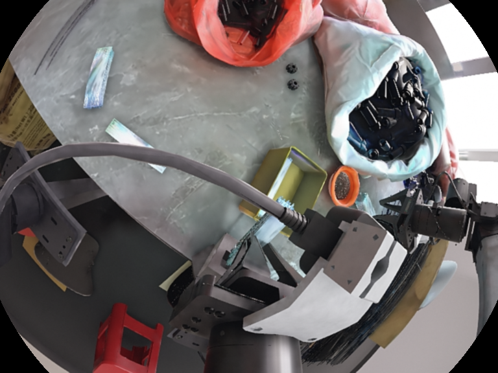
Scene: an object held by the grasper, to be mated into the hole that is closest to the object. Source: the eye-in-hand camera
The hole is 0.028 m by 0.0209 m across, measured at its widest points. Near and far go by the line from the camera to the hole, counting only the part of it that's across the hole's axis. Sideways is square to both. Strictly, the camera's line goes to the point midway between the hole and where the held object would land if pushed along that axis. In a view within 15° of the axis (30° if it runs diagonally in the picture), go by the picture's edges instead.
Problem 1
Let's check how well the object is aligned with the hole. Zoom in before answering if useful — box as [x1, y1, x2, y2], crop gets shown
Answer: [200, 180, 300, 280]
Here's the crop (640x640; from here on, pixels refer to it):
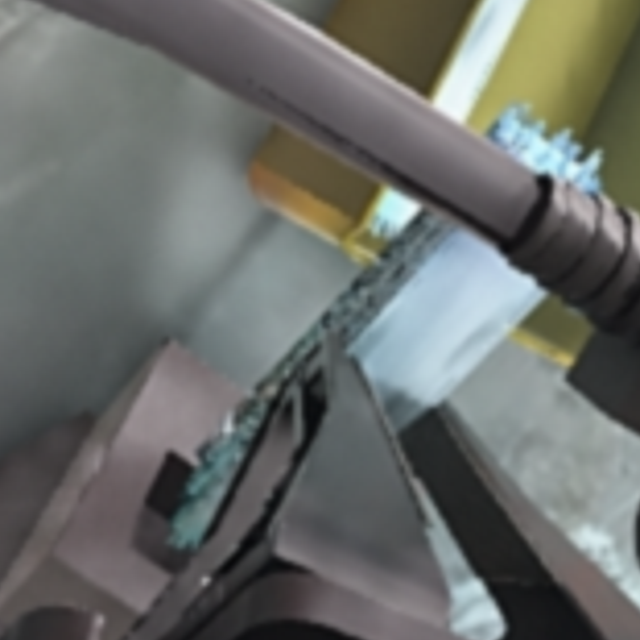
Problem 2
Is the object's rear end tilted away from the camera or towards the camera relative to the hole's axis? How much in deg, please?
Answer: 1 deg towards
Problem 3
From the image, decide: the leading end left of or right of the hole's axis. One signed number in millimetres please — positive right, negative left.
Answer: 2
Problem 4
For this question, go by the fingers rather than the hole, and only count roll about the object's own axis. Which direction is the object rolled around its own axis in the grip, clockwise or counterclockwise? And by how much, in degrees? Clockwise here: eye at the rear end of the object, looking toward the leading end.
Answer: 8 deg clockwise
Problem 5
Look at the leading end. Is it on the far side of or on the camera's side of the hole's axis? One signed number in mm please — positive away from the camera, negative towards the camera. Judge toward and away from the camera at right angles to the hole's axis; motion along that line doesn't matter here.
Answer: 2
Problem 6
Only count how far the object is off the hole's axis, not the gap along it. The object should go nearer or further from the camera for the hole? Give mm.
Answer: Nearer, 2 mm.
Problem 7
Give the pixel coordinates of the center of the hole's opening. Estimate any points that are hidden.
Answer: (192, 524)
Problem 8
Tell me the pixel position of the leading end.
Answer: (215, 519)
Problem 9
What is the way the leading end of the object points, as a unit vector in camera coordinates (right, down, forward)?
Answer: [-0.55, 0.73, 0.41]
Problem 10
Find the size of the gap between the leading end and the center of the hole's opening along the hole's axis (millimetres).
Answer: 3
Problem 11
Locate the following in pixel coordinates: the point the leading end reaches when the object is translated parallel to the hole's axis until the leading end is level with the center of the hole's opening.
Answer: (207, 527)
